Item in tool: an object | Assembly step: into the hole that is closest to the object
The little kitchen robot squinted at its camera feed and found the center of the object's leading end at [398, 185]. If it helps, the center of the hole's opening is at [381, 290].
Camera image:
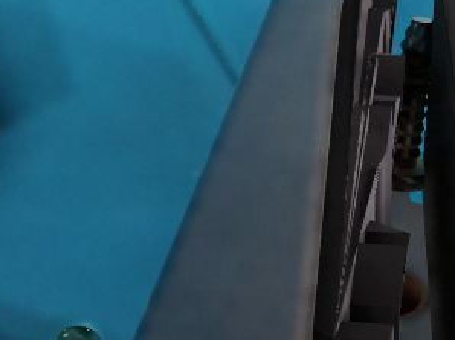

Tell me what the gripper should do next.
Swing the object's back end 10.6° toward the camera, pivoting on its leading end. Shift the object 2.5 mm toward the camera. Then slide it straight in.

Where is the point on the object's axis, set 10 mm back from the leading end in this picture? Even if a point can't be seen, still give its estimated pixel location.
[418, 66]

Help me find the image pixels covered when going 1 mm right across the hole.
12.4

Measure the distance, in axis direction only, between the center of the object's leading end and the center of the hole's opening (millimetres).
8.8 mm

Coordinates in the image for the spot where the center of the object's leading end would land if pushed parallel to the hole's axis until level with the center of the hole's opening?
[381, 269]

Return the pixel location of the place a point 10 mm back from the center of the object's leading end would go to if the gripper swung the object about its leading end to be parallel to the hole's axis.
[419, 77]
